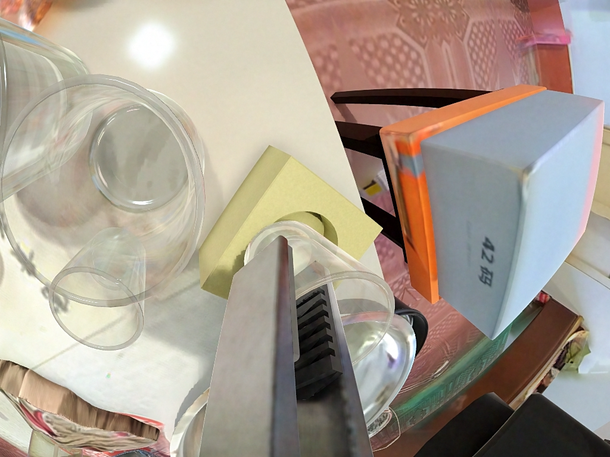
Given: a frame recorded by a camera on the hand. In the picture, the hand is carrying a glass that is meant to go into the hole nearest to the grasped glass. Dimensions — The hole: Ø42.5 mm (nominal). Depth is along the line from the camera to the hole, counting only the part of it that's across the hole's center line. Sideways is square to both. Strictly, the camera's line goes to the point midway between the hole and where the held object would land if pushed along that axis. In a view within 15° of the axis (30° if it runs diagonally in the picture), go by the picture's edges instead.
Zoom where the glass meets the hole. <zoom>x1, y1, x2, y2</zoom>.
<zoom>190, 130, 400, 340</zoom>
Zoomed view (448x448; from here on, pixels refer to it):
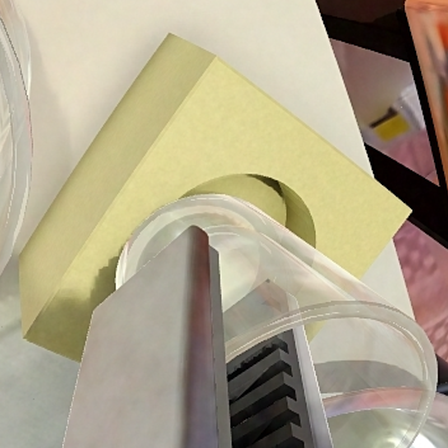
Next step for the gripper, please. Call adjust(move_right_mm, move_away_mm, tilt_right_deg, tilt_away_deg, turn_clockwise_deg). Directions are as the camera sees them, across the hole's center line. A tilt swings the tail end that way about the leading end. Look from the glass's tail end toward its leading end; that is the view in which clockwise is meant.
adjust(7.6, 5.0, 0, 0, 0)
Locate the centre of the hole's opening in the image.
(233, 260)
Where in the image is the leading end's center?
(199, 270)
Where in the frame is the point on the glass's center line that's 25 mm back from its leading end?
(237, 334)
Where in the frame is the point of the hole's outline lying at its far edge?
(270, 319)
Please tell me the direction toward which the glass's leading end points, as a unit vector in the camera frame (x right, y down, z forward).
[-0.35, -0.39, 0.85]
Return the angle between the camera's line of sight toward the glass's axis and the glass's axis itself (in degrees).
34°
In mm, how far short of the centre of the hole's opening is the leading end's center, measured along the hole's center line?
3.5 mm
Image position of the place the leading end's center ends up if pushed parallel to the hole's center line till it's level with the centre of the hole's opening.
(195, 263)
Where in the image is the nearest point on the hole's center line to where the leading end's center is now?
(238, 267)
